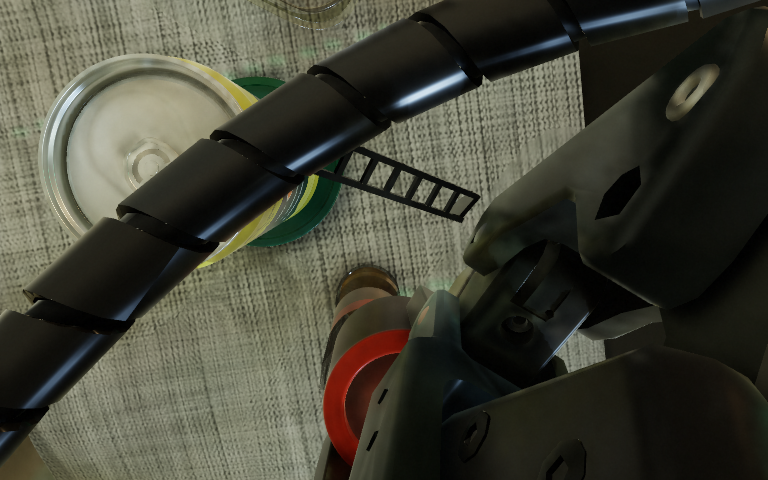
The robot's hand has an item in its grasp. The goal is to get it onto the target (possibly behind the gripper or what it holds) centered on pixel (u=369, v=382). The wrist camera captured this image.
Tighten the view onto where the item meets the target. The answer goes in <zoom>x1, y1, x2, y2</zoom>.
<zoom>160, 160, 480, 480</zoom>
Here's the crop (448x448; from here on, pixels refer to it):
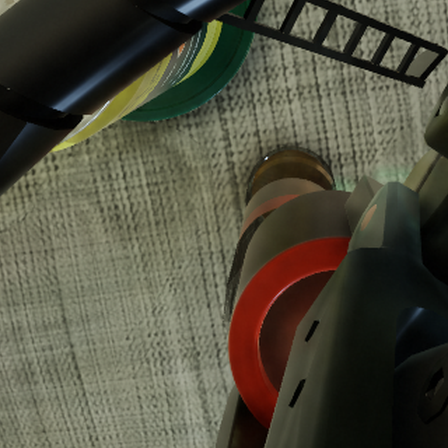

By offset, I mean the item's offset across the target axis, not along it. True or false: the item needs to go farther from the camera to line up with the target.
True

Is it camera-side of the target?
Yes.

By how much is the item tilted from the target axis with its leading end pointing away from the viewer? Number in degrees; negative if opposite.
+4

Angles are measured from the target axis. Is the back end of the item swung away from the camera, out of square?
No

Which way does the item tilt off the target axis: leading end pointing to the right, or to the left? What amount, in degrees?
right, 1 degree
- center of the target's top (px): (292, 311)
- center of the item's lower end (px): (332, 277)
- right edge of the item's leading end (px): (422, 272)
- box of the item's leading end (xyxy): [242, 189, 421, 364]
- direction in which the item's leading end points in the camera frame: [0.00, -0.07, 1.00]
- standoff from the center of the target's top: 13 mm
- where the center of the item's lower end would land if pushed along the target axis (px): (329, 258)
